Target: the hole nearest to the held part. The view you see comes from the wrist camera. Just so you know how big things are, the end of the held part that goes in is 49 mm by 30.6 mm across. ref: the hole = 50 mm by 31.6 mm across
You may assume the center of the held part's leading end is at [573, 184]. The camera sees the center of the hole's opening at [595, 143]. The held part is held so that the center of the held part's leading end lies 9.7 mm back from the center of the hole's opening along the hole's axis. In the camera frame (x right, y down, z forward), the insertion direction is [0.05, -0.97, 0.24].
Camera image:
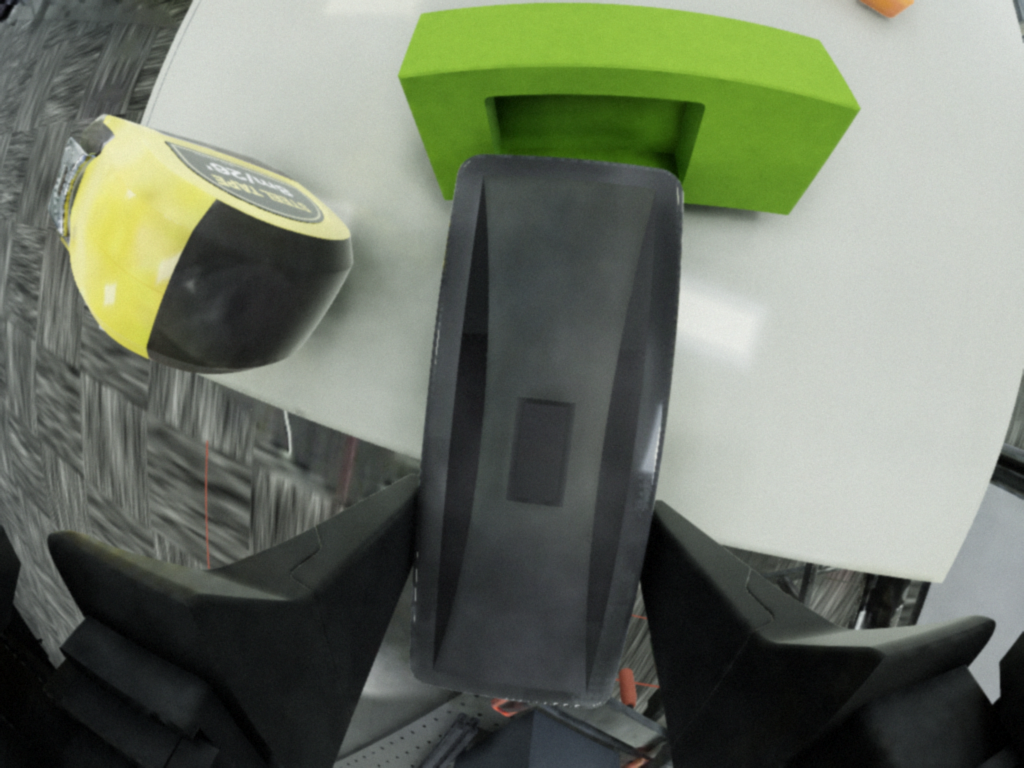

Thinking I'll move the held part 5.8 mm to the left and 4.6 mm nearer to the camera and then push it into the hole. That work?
Not yet. That move goes the wrong way. Swing the held part's back end 6 degrees to the right and 14 degrees nearer to the camera, pivoting on its leading end. Move the held part 5.8 mm to the right and 4.6 mm nearer to the camera. Then slide it straight in.
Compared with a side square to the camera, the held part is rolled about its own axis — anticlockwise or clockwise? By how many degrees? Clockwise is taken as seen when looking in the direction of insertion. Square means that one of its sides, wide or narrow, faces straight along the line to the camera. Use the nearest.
anticlockwise, 1 degree
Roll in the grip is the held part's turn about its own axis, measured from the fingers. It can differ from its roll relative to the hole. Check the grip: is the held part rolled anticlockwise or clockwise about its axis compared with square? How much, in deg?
anticlockwise, 5 degrees
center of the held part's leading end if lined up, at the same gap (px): [597, 171]
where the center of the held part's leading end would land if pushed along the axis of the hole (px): [572, 155]
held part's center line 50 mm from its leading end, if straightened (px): [574, 388]
